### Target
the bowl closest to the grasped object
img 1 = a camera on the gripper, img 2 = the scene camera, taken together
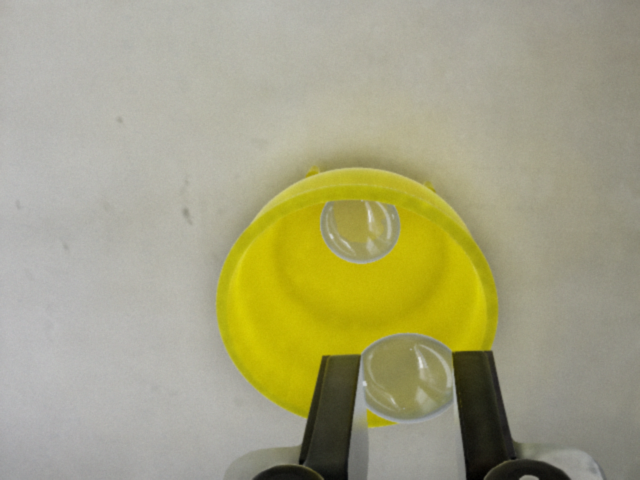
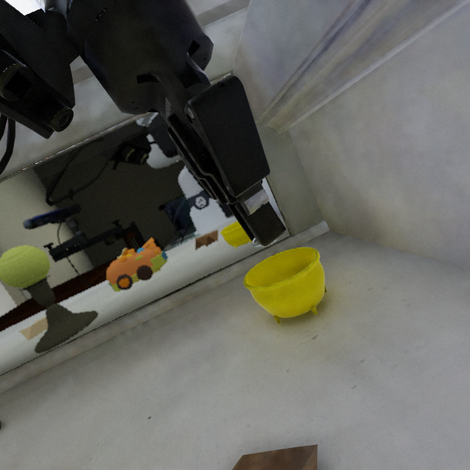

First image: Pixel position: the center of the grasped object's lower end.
(407, 366)
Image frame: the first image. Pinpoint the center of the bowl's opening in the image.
(354, 319)
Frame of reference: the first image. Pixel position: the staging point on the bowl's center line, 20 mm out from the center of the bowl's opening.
(349, 378)
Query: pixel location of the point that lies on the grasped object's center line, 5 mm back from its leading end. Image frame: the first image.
(407, 385)
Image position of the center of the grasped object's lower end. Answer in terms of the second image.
(266, 244)
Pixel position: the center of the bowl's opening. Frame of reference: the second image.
(279, 265)
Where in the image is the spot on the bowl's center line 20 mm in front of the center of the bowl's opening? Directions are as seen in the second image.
(268, 242)
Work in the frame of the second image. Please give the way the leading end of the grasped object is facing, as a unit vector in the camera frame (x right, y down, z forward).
[0.32, 0.93, 0.18]
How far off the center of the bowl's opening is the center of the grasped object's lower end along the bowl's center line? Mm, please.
16.3 mm
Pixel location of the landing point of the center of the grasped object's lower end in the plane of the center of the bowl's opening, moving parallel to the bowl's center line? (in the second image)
(274, 262)
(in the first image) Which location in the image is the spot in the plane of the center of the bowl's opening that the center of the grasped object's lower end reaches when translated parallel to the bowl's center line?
(405, 318)
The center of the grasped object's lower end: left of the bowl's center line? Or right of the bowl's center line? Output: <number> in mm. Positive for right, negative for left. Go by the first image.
10.7
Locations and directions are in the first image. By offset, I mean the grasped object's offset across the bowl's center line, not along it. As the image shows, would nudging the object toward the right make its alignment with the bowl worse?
Yes
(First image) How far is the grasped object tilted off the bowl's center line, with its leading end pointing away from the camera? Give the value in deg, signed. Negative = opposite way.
-6.5
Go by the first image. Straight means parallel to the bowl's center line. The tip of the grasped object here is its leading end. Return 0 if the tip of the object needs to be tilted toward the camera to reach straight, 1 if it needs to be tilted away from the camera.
1
